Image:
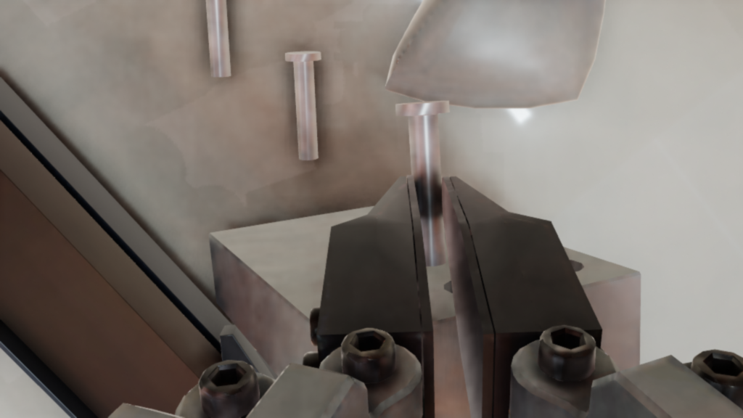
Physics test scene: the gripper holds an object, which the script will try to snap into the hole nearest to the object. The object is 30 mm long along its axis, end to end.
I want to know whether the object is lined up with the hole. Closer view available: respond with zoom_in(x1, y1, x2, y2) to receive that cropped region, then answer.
zoom_in(270, 90, 550, 370)
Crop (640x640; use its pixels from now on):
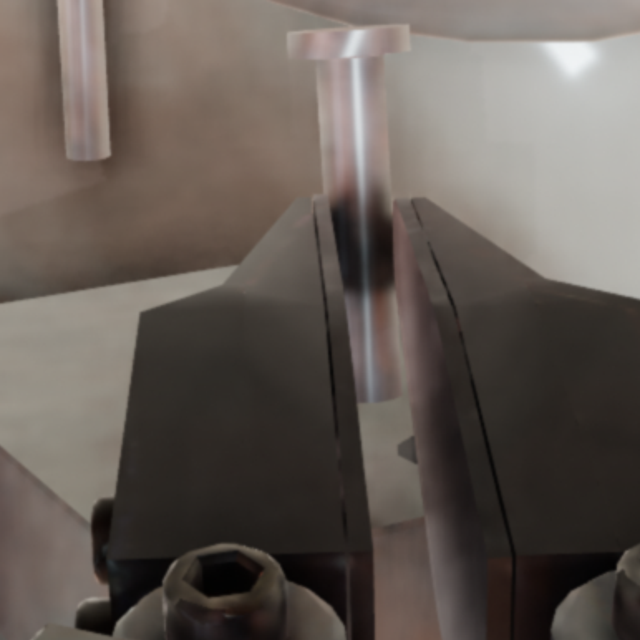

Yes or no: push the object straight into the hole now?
No. Tilt the object's back end 3° towards the camera, pivoting on its leading end. Shift the object 7.0 mm right and 1.8 mm towards the camera. Then slide it straight in.

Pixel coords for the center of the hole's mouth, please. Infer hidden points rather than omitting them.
(456, 447)

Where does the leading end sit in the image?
(369, 394)

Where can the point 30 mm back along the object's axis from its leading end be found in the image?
(348, 28)

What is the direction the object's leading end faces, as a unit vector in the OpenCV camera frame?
[0.07, 0.98, 0.17]

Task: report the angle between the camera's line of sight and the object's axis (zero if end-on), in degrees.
76°

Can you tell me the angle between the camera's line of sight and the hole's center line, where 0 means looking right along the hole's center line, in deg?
71°

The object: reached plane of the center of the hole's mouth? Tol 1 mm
no

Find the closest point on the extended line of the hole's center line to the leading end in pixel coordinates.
(454, 398)

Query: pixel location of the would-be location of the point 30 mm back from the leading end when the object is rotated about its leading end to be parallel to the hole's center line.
(350, 29)
